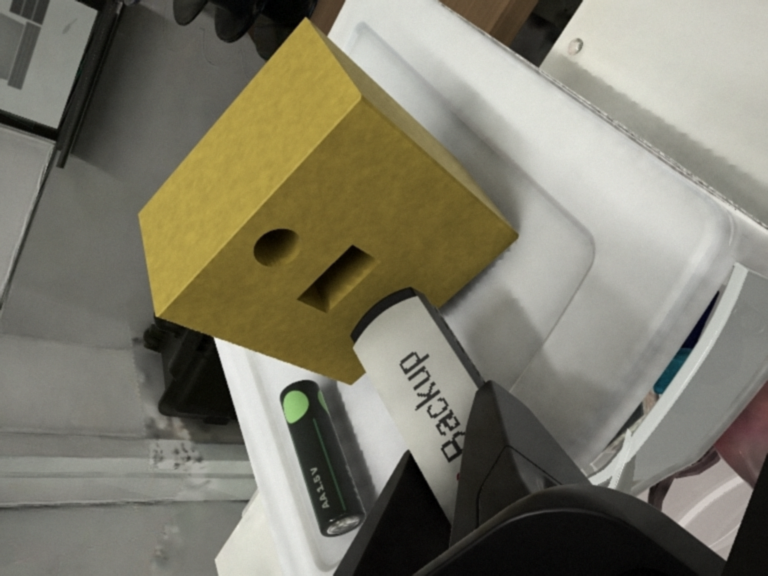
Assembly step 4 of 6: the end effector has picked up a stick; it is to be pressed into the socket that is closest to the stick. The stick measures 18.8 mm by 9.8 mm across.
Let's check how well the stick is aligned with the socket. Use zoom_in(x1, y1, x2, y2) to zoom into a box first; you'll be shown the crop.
zoom_in(240, 120, 590, 470)
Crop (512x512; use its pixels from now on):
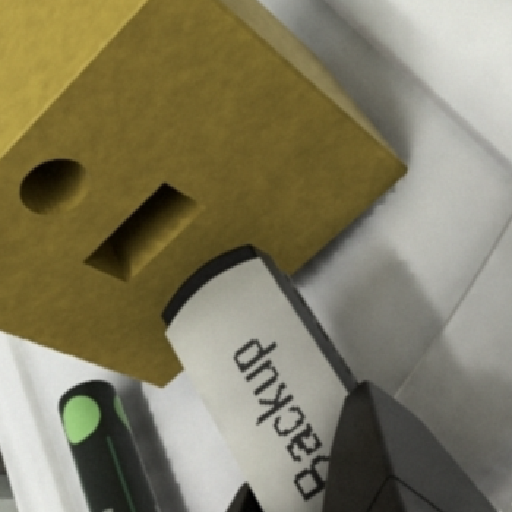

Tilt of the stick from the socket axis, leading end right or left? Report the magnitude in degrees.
Left, 4°

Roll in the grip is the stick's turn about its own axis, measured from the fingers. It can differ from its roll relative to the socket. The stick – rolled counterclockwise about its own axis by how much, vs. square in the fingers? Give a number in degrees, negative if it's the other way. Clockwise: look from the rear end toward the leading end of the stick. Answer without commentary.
-14

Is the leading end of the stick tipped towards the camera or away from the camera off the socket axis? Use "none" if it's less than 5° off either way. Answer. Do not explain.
Towards

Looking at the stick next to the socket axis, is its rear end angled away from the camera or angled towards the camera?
Away

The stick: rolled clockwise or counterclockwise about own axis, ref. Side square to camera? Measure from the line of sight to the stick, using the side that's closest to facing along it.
Counterclockwise

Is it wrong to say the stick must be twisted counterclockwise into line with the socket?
No

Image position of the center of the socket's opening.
(144, 234)

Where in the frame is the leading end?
(209, 274)

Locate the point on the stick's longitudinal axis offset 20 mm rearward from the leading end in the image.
(273, 378)

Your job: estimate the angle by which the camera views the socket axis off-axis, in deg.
48°

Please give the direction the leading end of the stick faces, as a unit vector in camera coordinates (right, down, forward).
[-0.47, -0.75, 0.47]

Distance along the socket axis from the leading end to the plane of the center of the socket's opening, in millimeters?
13.7 mm

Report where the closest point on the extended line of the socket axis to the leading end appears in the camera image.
(172, 293)
